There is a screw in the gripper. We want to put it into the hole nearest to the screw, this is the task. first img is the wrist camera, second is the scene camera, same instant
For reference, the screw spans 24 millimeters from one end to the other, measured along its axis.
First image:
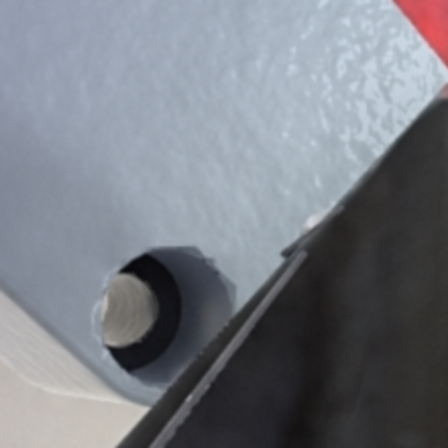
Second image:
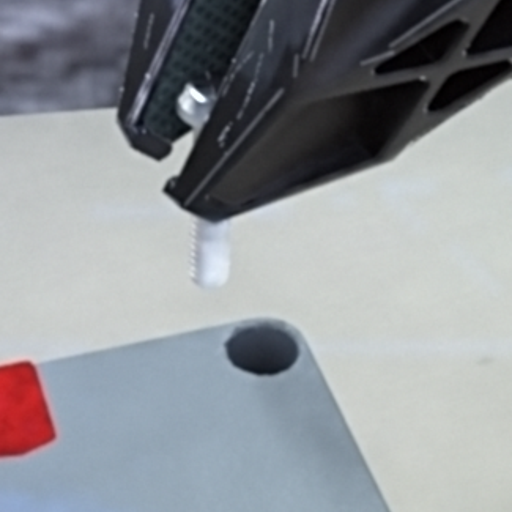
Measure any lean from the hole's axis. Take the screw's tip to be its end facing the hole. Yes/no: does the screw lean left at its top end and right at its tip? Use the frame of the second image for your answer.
no

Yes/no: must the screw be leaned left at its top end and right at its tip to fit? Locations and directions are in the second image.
yes

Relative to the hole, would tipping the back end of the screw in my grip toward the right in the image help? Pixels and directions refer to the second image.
No

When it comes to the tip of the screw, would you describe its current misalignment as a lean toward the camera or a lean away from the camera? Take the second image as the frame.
Toward

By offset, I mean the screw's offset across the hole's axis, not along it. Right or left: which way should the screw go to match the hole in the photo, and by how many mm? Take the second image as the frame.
Right, 6 mm

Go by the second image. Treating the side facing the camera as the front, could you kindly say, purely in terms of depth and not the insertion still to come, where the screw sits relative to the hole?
In front of it

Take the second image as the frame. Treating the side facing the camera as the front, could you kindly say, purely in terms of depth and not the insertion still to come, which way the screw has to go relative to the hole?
Toward the back
